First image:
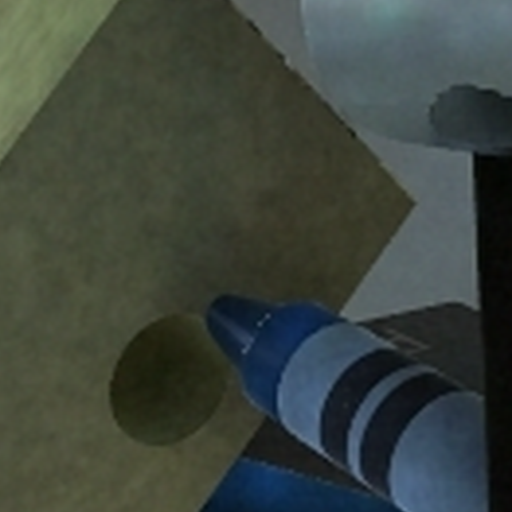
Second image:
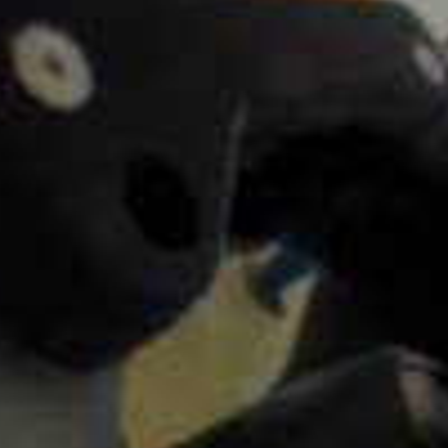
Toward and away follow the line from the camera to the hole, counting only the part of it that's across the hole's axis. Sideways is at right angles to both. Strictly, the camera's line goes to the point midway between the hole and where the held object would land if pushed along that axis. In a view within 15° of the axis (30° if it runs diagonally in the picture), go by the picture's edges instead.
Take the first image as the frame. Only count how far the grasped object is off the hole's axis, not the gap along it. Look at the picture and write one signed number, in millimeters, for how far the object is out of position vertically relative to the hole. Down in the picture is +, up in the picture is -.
-5.9 mm

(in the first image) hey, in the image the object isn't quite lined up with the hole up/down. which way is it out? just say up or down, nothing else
up

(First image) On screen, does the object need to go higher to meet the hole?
No

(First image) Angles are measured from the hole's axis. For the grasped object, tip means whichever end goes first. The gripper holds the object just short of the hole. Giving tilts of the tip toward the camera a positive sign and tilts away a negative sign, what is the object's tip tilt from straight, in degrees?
+2.1°

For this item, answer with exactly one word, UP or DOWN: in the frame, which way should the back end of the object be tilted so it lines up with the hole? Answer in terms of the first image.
UP

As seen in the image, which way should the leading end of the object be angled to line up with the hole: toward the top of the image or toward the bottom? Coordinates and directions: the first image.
bottom

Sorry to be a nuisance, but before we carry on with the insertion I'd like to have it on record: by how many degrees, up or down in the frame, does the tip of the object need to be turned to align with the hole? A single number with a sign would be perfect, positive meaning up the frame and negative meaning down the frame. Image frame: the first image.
-2.6°
